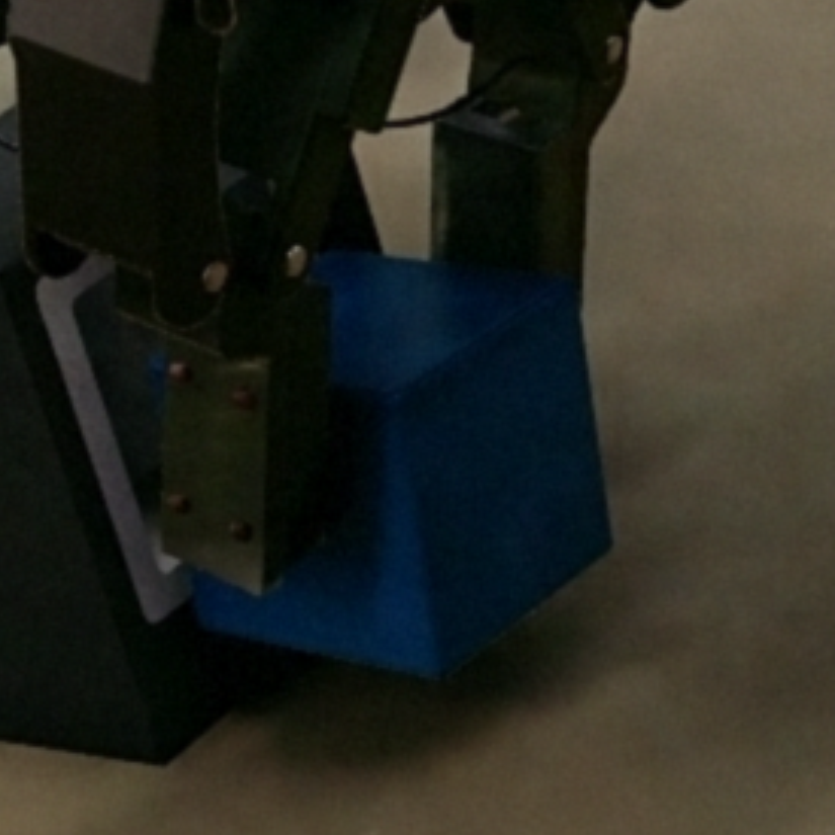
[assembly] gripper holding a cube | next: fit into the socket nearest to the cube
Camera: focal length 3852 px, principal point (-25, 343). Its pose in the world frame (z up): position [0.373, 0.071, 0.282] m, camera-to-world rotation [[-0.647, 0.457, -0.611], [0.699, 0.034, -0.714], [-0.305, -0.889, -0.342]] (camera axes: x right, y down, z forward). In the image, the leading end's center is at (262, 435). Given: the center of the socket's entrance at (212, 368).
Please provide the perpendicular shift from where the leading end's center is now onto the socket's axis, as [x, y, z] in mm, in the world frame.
[0.5, 0.0, 12.4]
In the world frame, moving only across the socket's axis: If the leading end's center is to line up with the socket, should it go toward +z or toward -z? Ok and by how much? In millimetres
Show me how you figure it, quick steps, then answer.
Move toward the bottom of the picture ≈ -10.5 mm, along [0.50, 0.00, -0.86]
Move further from the camera ≈ -6.7 mm, along [-0.86, 0.00, -0.50]
z: -10.5 × -0.86 + -6.7 × -0.5 = 12.4 mm
=> +z, 12.4 mm
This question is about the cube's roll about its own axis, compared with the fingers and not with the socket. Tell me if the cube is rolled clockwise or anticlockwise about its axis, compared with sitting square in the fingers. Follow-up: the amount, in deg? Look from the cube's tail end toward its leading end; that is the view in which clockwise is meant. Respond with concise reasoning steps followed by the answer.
Across its leading end, its midline runs from (239, 299) to (285, 568)
Square in the fingers, that would run from (236, 300) to (288, 566)
So it's rolled about 2° clockwise
=> clockwise, 2°
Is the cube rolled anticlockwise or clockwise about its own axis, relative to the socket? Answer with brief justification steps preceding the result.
Across its leading end, its midline runs from (239, 299) to (285, 568)
Matched to the socket, that would run from (231, 304) to (292, 562)
So it's rolled about 5° clockwise
=> clockwise
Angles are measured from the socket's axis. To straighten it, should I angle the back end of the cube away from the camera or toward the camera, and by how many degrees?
Toward the camera, 3 degrees
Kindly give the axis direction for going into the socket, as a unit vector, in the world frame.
[0.00, -1.00, 0.00]
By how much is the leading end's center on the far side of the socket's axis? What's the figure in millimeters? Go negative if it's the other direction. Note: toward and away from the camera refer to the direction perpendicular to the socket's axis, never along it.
6.7
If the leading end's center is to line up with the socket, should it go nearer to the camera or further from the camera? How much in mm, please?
nearer, 6.7 mm
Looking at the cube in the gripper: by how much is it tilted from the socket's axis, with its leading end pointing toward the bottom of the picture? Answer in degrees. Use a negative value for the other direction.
-4
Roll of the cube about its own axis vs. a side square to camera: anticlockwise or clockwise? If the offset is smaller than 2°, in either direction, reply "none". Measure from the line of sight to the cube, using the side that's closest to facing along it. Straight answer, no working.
anticlockwise
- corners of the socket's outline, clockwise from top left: (69, 301), (262, 163), (345, 430), (161, 577)
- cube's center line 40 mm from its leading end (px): (462, 469)
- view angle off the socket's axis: 48°
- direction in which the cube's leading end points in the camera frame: [-0.73, -0.11, 0.67]
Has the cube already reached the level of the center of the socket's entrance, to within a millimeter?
no
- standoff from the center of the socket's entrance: 5.9 mm
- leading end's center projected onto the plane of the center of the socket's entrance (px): (235, 433)
